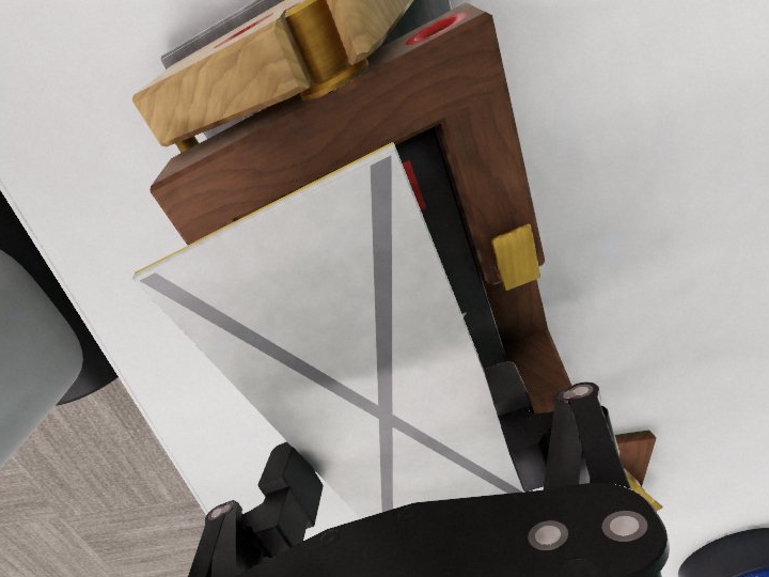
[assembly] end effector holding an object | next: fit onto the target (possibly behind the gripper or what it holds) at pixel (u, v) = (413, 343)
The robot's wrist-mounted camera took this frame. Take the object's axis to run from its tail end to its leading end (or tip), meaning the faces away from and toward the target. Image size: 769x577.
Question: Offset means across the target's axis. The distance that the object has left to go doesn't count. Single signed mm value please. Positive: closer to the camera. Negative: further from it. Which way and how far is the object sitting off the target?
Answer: 10.7
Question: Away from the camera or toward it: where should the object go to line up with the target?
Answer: Away from it
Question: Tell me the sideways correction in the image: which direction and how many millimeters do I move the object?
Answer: Right, 11.7 mm
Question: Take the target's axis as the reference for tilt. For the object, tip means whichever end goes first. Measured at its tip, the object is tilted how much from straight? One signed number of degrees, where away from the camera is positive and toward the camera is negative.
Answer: -7°
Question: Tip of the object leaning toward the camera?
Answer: Yes
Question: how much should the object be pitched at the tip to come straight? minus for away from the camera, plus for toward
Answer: -7°
